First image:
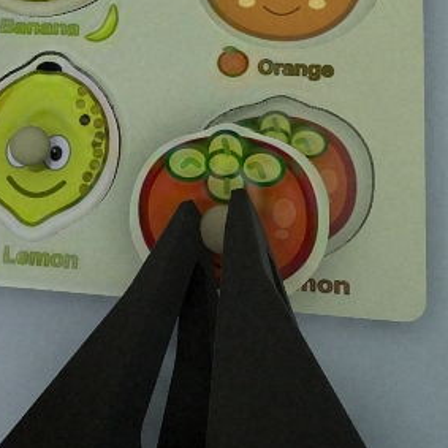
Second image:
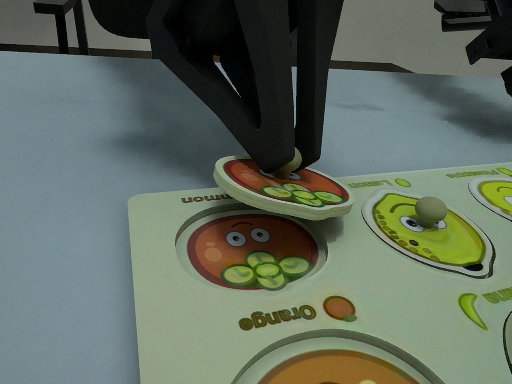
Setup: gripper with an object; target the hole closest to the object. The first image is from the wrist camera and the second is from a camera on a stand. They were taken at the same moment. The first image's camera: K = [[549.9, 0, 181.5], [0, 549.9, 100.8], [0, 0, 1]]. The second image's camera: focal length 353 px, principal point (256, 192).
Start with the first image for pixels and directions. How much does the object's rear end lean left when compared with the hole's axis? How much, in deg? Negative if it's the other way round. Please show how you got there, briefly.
Leading end at (226, 212)
10 mm back along its center line: (218, 217)
If it were straight, that would be at (225, 213)
The difference has a component of 7.8 px left
At about 3.99 px/mm, that's 7.8 / 3.99 = 2.0 mm
Its rear end leans asin(2.0 / 10) = 12° that way, so its leading end points right
So: 12
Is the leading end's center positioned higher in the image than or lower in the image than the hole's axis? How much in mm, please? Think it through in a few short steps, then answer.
Leading end at (226, 212), hole at (279, 179)
Gap along the axis ≈ 13.9 mm
Pushed straight in, it lands at (228, 212)
Its miss has a component of 32.2 px down in the image
Scale that way ≈ 3.46 px/mm
Offset = 32.2 / 3.46 = 9.3 mm
So: lower, 9.3 mm
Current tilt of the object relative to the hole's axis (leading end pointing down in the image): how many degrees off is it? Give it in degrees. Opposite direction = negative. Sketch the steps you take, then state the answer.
Leading end at (226, 212)
10 mm back along its center line: (218, 217)
If it were straight, that would be at (225, 213)
The difference has a component of 4.3 px down in the image
At about 4.07 px/mm, that's 4.3 / 4.07 = 1.1 mm
Its rear end leans asin(1.1 / 10) = 6° that way, so its leading end points up in the image
So: -6
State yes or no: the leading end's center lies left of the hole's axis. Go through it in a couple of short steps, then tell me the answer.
Leading end at (226, 212), hole at (279, 179)
Gap along the axis ≈ 13.9 mm
Pushed straight in, it lands at (228, 212)
Its miss has a component of 51.8 px left
Scale that way ≈ 3.43 px/mm
Offset = 51.8 / 3.43 = 15.1 mm
So: yes
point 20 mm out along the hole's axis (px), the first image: (284, 176)
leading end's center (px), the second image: (284, 188)
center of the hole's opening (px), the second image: (252, 239)
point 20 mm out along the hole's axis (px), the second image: (258, 192)
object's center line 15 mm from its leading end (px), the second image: (295, 150)
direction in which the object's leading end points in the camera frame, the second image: [-0.24, 0.90, 0.36]
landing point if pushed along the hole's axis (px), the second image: (278, 218)
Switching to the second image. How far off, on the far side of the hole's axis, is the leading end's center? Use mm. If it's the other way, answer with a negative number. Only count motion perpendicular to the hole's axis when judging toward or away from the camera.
15.6
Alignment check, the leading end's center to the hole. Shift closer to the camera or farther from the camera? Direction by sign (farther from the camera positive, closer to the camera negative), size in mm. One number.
-15.6
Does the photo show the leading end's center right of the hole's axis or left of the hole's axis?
right
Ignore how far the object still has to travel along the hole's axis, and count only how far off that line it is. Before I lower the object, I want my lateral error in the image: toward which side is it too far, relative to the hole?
The right.
